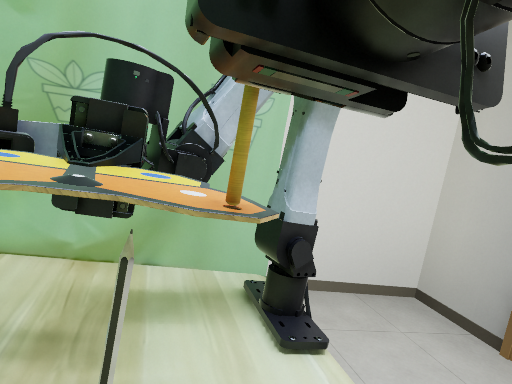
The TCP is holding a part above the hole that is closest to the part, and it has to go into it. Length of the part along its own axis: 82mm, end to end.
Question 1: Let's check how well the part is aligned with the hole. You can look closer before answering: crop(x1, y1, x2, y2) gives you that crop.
crop(180, 130, 280, 230)
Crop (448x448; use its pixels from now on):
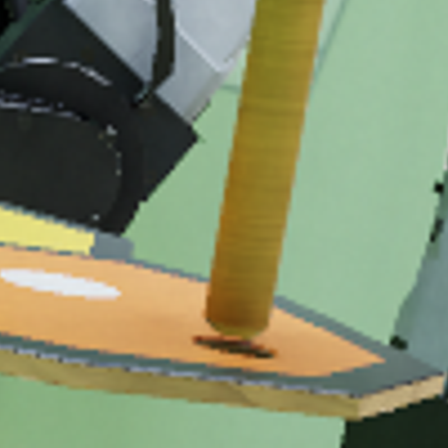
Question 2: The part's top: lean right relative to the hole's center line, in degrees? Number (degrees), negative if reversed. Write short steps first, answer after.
Leading end at (234, 334)
30 mm back along its center line: (276, 83)
If it were straight, that would be at (279, 84)
The difference has a component of 3.4 px left
At about 8.59 px/mm, that's 3.4 / 8.59 = 0.4 mm
Its top leans asin(0.4 / 30) = 1° that way, so its leading end points right
So: -1
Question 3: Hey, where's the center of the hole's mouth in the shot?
(235, 347)
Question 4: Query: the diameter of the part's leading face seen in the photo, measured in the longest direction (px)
67 px
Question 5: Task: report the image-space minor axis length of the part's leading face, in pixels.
11 px
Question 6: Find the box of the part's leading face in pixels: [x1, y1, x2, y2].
[200, 326, 267, 341]
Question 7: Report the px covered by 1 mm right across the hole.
8.5
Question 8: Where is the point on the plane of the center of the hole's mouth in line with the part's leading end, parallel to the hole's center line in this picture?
(232, 344)
